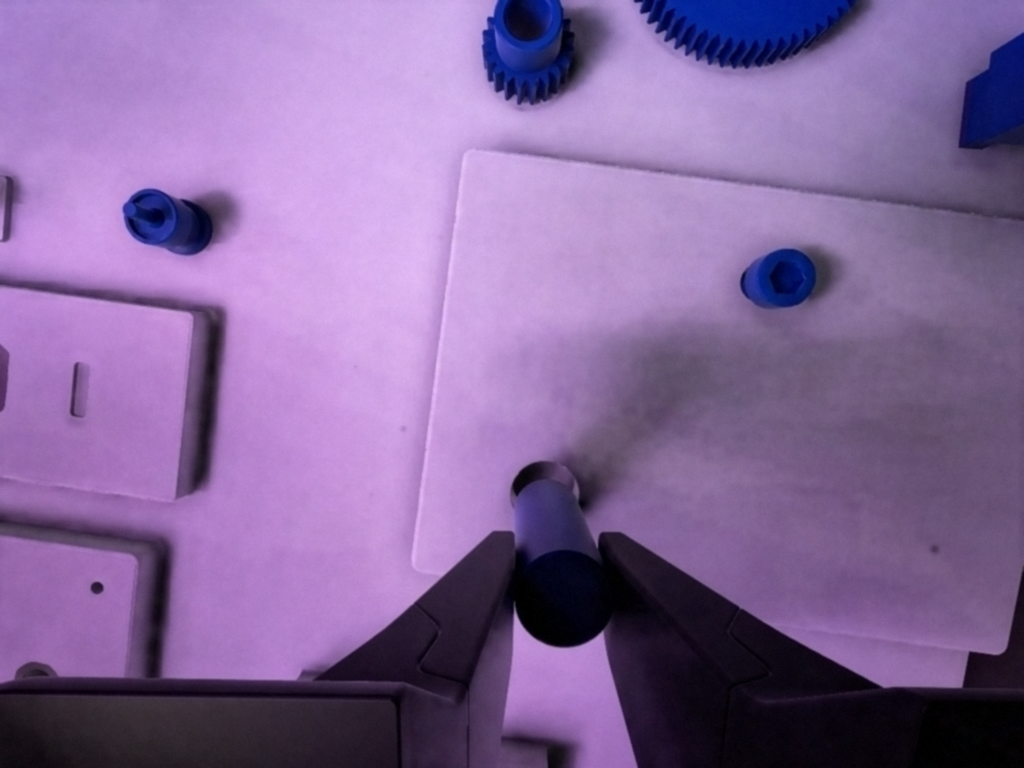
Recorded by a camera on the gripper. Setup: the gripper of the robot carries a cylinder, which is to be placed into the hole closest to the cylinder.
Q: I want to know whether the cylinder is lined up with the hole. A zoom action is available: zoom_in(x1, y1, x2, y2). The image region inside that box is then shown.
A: zoom_in(430, 440, 660, 670)
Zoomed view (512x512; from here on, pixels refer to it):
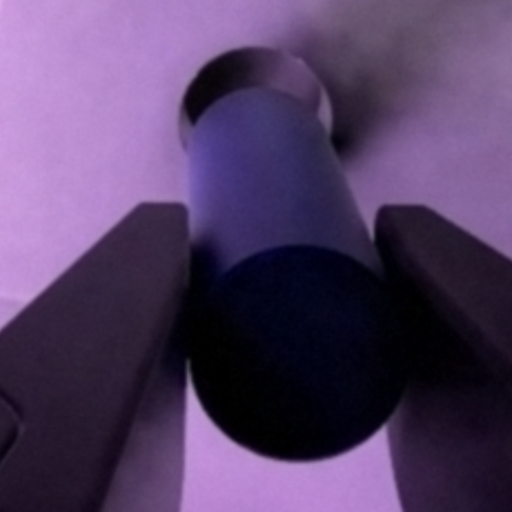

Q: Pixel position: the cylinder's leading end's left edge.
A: [186, 167]

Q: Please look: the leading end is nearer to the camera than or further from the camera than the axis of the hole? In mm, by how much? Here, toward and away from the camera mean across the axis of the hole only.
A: further, 3.0 mm

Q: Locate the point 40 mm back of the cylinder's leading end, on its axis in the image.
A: [287, 301]

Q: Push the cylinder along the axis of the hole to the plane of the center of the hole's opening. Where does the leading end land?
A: [257, 148]

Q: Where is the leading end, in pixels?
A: [259, 158]

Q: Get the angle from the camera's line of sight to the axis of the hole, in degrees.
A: 15 degrees

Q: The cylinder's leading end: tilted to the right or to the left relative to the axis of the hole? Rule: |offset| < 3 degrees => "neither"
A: neither

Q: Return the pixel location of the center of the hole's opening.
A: [255, 121]

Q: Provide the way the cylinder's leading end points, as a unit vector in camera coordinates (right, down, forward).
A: [0.00, -0.06, 1.00]

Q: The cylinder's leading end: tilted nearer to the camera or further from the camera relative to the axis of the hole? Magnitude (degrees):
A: 0 degrees
